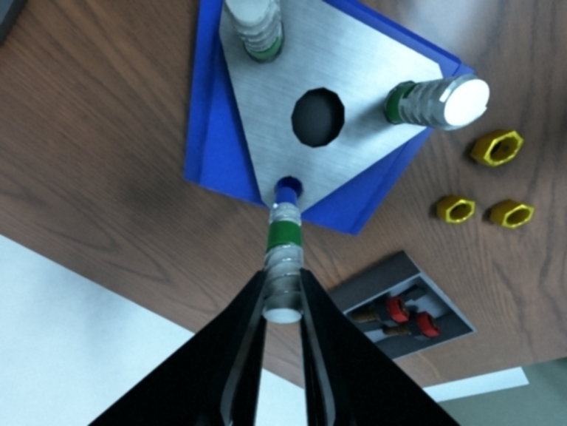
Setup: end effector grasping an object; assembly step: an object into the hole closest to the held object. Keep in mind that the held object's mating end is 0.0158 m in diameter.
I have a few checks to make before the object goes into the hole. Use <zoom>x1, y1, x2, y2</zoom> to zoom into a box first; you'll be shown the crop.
<zoom>220, 150, 330, 260</zoom>
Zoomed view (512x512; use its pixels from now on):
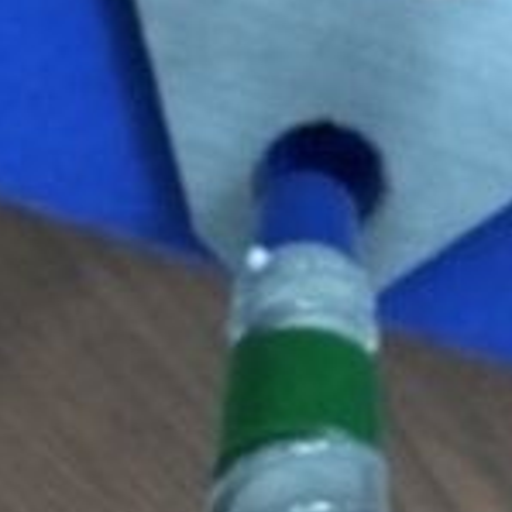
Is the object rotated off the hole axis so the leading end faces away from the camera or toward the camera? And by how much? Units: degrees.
Toward, 11.1°
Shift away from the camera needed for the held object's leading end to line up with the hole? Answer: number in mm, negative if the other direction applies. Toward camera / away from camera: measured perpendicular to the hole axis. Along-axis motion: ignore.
-0.9
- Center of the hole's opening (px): (320, 184)
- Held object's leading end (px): (306, 203)
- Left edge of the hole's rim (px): (254, 184)
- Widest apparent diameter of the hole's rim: 133 px
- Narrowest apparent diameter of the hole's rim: 122 px
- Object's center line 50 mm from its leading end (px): (299, 448)
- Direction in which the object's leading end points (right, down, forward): [0.03, -0.66, 0.75]
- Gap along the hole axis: 5.7 mm
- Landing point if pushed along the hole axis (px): (307, 189)
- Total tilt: 11.1°
